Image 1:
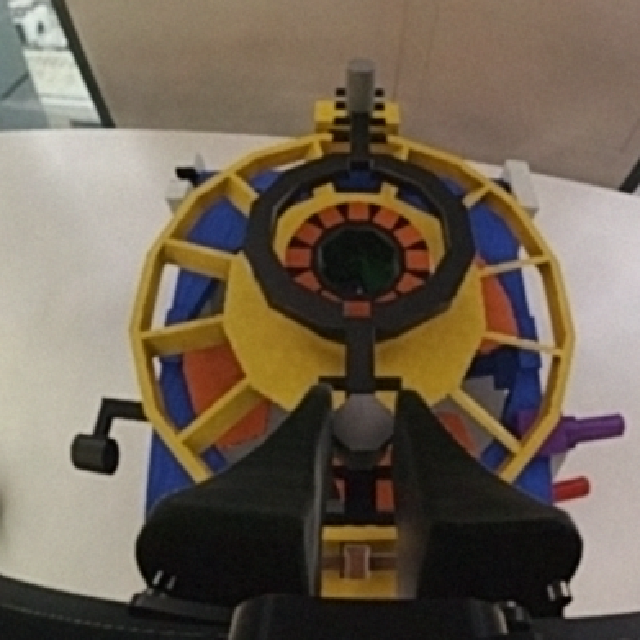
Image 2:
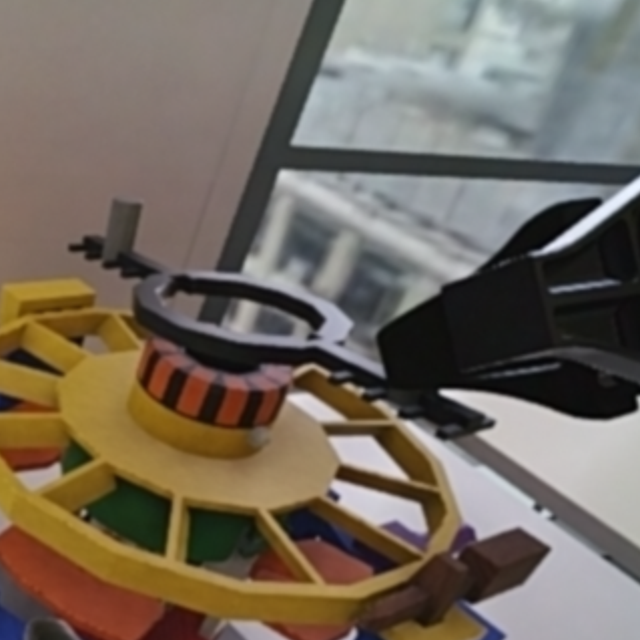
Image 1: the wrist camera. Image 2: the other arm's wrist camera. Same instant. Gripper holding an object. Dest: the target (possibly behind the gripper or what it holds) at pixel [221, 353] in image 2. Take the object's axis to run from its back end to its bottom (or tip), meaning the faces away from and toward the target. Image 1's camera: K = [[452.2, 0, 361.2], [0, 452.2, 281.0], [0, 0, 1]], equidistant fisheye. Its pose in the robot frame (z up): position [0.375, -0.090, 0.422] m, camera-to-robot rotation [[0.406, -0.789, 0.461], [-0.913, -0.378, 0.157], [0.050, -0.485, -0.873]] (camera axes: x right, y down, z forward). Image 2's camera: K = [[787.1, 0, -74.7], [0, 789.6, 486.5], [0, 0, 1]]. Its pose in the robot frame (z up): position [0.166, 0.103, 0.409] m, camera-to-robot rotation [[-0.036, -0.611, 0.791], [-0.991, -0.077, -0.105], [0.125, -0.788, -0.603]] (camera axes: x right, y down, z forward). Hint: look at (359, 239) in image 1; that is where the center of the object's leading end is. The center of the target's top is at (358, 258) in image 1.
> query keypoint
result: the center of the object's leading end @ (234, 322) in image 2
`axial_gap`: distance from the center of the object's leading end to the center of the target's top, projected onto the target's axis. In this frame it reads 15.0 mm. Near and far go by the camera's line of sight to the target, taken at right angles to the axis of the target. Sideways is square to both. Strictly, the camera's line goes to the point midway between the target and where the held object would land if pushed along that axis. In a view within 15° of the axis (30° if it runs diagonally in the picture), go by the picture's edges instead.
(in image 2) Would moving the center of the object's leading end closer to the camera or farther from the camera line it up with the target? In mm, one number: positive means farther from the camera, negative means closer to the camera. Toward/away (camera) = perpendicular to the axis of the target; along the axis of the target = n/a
0.7
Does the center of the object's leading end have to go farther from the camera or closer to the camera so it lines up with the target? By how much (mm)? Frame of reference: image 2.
Farther, 0.7 mm
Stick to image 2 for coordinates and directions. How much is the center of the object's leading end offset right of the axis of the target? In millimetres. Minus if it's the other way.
0.3
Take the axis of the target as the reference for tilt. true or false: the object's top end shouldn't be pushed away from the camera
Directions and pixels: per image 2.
true
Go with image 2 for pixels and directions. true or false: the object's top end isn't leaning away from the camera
false
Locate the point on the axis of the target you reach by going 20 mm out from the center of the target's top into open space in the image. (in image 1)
(361, 230)
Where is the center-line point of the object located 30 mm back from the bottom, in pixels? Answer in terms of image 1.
(361, 182)
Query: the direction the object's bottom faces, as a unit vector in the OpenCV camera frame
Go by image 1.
[-0.03, 0.57, 0.82]
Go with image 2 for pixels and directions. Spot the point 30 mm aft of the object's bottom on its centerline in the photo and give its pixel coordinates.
(255, 251)
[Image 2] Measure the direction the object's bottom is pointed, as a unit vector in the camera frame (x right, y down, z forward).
[-0.07, 0.84, 0.54]
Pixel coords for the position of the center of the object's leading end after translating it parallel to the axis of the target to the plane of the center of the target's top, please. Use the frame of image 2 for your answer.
(221, 354)
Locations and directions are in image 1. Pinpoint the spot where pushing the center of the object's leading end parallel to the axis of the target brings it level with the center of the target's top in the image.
(357, 259)
